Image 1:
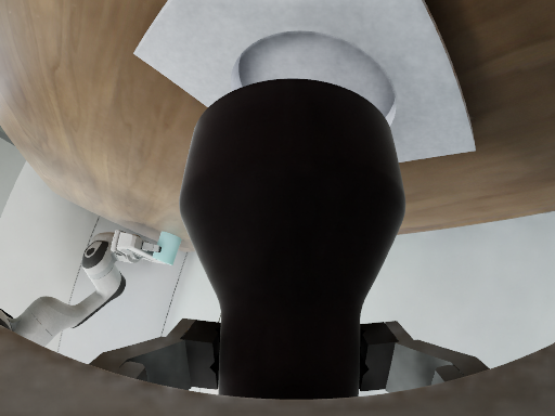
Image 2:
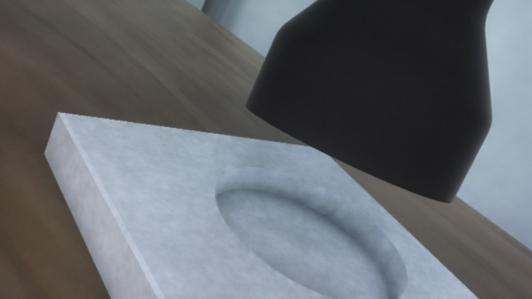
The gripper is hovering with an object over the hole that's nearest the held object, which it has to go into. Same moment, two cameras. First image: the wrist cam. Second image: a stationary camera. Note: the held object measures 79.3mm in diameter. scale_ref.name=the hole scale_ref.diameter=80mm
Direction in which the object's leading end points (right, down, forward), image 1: [0.03, -0.92, 0.39]
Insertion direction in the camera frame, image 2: [-0.42, 0.83, 0.36]
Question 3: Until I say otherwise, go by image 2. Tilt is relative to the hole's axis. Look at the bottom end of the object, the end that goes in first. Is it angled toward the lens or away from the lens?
toward
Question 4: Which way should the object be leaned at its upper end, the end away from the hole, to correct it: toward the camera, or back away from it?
Toward the camera
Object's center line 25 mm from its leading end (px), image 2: (377, 86)
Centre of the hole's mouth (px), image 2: (313, 227)
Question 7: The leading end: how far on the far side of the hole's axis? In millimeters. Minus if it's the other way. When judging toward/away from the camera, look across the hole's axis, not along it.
-1.6
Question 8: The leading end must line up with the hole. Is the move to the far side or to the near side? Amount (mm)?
1.6 mm to the far side
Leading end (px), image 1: (292, 154)
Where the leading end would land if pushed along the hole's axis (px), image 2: (304, 224)
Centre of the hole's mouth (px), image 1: (310, 103)
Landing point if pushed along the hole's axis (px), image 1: (309, 97)
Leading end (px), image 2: (346, 151)
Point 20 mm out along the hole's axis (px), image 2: (337, 184)
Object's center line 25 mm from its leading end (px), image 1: (292, 213)
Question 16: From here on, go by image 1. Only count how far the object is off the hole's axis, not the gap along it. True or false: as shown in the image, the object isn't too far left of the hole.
False
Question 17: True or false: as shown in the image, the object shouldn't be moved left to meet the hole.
True
